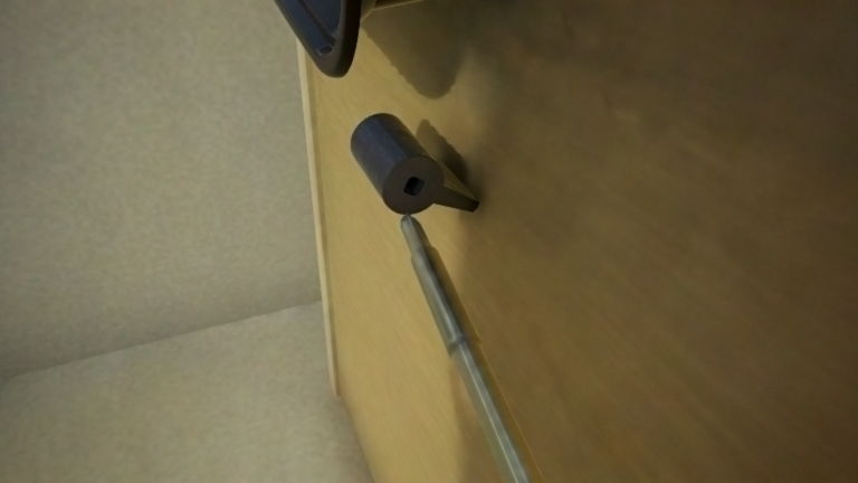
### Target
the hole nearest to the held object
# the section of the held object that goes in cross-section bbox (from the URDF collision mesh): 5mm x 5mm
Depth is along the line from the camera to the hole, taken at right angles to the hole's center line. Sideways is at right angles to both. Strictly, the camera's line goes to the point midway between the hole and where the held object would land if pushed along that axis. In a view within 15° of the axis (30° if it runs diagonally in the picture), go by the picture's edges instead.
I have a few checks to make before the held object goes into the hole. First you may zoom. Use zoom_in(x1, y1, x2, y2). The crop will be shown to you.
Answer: zoom_in(330, 120, 480, 270)
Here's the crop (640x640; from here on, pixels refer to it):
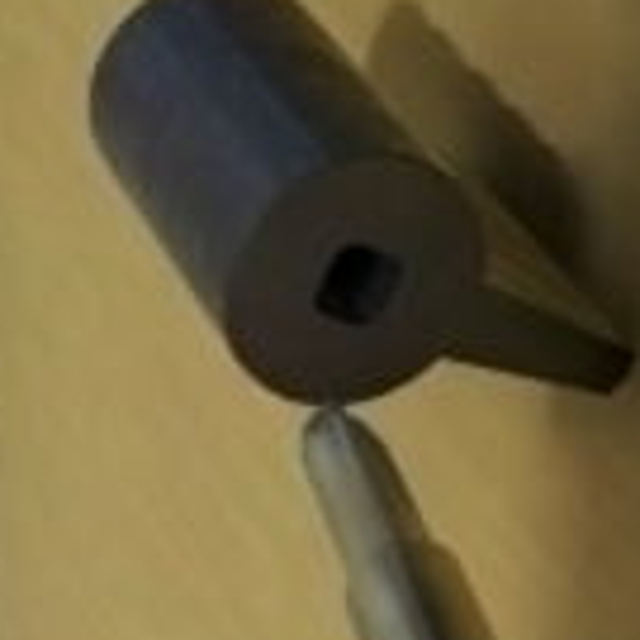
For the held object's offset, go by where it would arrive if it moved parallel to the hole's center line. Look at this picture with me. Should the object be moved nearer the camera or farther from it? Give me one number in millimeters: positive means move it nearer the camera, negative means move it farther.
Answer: +1.6 mm
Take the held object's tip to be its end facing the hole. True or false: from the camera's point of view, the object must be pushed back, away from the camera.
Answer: False
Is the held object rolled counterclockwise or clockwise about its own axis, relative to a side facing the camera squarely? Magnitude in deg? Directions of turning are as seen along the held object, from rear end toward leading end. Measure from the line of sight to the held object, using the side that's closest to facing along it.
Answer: Counterclockwise, 25°
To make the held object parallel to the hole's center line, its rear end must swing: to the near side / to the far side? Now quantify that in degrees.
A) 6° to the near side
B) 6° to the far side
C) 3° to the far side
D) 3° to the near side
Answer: B
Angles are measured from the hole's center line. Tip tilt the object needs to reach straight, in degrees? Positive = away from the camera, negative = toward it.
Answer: -6°
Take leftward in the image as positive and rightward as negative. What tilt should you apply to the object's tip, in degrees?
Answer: 6°
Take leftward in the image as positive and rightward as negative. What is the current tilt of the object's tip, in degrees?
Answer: -6°
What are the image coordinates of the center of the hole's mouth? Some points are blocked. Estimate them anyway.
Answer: [358, 285]
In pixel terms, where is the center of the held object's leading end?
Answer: [324, 409]
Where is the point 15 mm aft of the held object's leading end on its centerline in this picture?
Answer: [377, 529]
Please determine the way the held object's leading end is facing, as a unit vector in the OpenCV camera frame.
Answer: [-0.26, -0.54, 0.80]
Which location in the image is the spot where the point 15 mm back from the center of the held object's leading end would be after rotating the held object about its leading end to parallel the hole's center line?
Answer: [409, 531]
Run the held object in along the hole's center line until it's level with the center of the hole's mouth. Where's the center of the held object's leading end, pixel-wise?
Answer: [289, 359]
